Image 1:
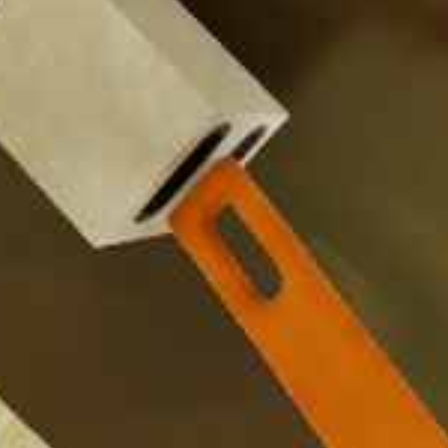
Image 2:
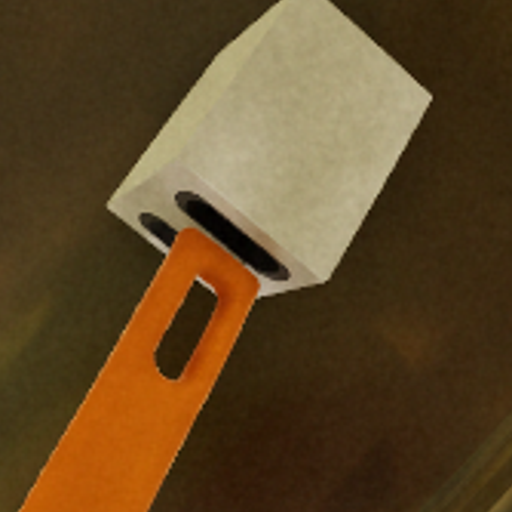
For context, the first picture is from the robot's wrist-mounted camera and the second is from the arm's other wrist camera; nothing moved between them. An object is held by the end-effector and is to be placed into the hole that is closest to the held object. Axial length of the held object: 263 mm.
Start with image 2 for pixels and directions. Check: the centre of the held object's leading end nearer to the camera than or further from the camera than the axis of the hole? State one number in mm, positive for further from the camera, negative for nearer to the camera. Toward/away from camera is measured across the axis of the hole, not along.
0
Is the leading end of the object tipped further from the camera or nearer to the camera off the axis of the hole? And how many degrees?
19° further
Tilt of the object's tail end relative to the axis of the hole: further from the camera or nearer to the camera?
Nearer
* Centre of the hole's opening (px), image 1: [182, 174]
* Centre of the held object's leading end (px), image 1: [196, 186]
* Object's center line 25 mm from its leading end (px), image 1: [256, 268]
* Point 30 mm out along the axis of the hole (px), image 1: [275, 272]
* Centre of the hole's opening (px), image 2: [232, 237]
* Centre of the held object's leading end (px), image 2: [223, 254]
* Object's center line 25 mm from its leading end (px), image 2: [177, 343]
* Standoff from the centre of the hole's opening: 4 mm
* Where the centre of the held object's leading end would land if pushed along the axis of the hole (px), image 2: [233, 238]
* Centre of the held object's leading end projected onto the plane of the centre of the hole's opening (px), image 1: [183, 173]
